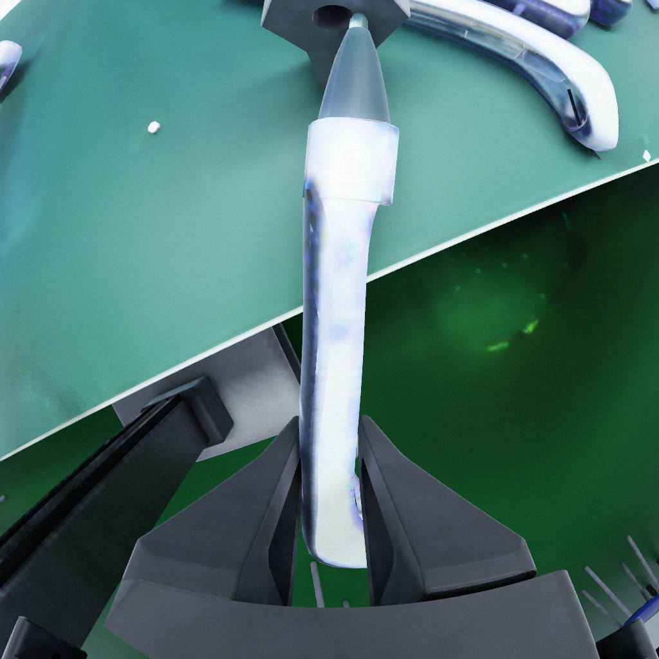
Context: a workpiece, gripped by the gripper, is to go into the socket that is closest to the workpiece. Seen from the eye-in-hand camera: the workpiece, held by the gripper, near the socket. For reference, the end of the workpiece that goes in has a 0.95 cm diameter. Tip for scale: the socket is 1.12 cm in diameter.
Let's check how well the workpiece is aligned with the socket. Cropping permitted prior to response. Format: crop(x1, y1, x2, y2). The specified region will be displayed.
crop(260, 0, 430, 170)
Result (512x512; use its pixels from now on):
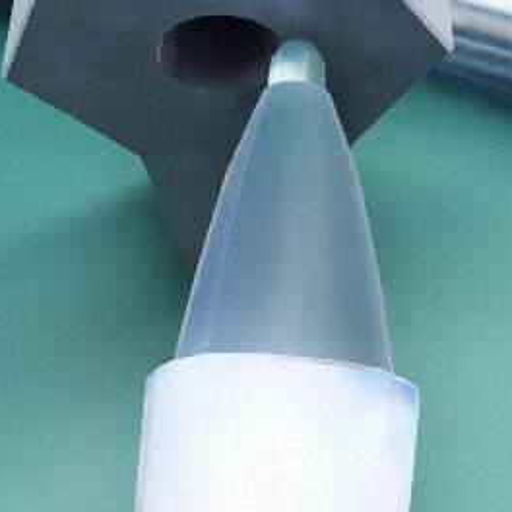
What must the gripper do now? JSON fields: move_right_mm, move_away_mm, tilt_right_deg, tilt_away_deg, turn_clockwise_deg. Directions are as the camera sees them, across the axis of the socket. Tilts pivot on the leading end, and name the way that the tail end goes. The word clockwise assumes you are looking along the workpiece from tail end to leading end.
{"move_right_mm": -6.5, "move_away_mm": 4.2, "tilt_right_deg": 0, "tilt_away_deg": -10, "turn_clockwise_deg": 0}
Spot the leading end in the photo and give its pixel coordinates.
(297, 46)
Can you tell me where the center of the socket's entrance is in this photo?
(221, 54)
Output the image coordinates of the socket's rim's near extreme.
(219, 14)
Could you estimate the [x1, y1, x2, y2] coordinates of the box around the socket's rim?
[157, 15, 285, 90]
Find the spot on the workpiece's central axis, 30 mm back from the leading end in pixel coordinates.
(295, 352)
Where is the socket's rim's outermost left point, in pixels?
(155, 55)
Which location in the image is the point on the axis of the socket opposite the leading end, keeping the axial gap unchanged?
(220, 73)
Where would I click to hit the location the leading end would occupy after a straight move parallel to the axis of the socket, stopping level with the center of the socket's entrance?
(297, 27)
